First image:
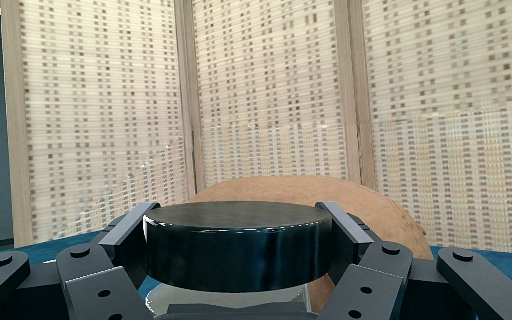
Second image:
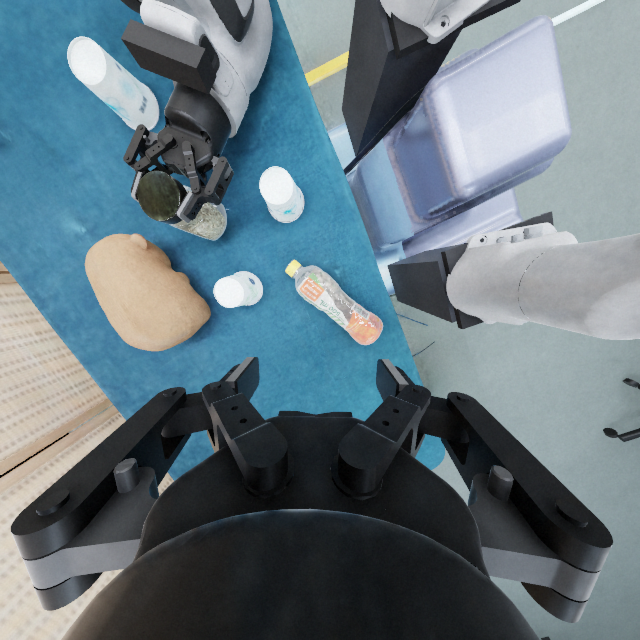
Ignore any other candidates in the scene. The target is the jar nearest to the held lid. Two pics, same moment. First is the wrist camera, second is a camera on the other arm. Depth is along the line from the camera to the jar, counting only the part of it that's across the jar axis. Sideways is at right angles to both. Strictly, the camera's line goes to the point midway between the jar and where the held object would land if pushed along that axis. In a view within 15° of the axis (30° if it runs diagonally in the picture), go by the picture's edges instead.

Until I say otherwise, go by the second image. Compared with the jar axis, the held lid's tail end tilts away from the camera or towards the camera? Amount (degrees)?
5° away

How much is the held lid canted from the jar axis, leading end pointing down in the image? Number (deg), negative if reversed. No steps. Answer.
0

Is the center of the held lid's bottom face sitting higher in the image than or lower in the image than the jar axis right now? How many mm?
2.5 mm higher

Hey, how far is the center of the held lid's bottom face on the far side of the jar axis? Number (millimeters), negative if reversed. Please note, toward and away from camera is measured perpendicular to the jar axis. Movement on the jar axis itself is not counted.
+4.8
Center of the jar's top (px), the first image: (227, 284)
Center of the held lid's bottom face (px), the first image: (238, 260)
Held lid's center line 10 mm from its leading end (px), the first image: (238, 231)
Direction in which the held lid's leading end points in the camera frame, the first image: [0.00, 1.00, 0.01]
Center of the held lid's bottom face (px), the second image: (168, 201)
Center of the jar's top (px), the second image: (175, 206)
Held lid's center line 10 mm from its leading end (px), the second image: (162, 198)
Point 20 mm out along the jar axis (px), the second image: (166, 201)
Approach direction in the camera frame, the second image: [0.01, -0.23, 0.97]
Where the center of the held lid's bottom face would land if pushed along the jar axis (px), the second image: (173, 203)
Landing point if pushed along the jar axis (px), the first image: (240, 286)
